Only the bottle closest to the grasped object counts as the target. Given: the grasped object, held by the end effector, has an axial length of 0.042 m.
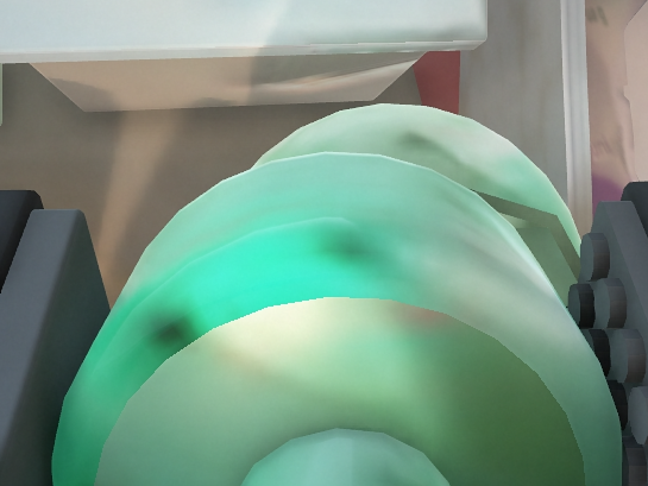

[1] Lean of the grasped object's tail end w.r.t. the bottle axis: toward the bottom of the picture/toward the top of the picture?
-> Down
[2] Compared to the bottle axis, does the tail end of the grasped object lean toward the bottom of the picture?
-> Yes
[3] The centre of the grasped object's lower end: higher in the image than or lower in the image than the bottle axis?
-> Lower
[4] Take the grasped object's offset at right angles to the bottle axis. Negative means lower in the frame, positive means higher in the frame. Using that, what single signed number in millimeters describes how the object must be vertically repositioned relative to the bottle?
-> +1 mm
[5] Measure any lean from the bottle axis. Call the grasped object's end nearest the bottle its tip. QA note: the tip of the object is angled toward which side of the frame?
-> Right
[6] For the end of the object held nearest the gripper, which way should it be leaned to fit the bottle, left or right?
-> right
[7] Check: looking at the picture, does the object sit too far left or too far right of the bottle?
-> Too far left
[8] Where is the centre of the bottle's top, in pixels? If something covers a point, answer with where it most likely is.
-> (473, 328)
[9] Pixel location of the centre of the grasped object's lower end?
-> (339, 363)
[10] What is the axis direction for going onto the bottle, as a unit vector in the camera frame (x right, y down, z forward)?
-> [-0.18, 0.04, 0.98]
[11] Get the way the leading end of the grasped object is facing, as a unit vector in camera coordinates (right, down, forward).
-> [-0.06, -0.31, 0.95]
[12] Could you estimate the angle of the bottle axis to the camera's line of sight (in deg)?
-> 18°
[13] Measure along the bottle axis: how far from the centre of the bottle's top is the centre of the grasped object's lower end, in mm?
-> 16 mm
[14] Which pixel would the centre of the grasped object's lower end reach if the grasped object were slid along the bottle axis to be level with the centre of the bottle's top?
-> (317, 338)
